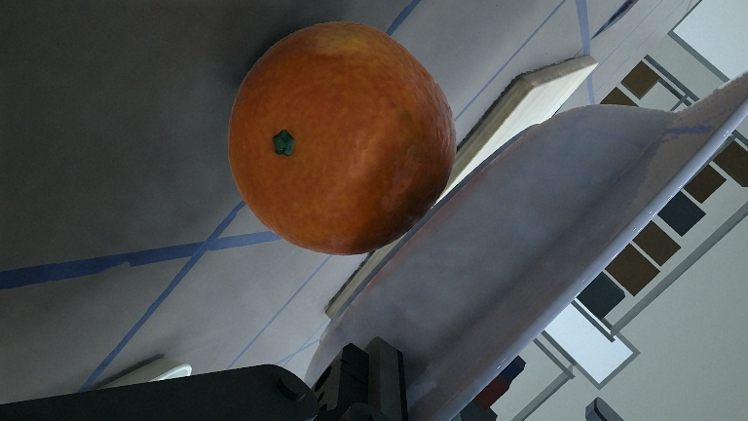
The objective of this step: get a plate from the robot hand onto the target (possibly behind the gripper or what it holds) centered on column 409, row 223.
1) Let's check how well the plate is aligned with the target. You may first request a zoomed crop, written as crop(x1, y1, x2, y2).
crop(280, 81, 620, 421)
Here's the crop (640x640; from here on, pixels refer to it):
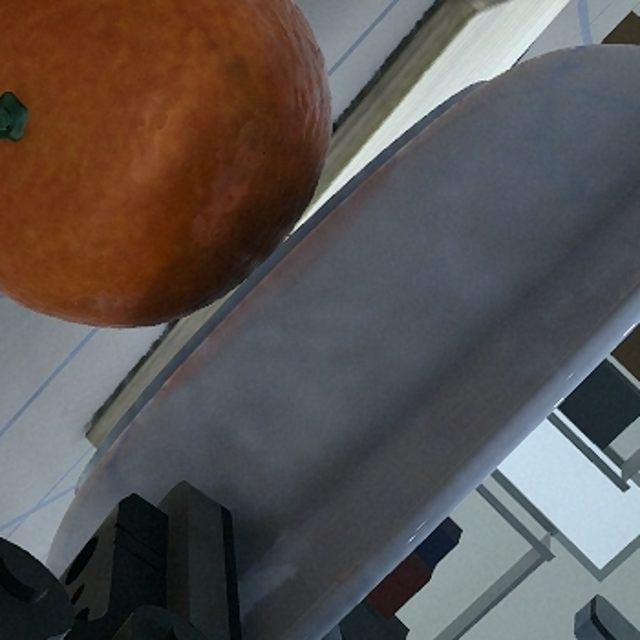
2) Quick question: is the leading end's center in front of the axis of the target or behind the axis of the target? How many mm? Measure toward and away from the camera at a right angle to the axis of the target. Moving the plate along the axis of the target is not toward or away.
Hard to tell from this view: somewhere between 4.0 mm in front and 6.0 mm behind. I'd look again from closer, or from another side.
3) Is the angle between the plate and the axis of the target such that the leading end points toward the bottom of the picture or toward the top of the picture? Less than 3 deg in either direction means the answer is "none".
none
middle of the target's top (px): [244, 267]
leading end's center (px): [284, 293]
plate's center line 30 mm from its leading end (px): [404, 413]
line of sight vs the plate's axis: 84 deg
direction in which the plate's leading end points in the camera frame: [-0.69, -0.70, 0.18]
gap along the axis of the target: 8.1 mm
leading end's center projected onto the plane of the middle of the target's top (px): [252, 262]
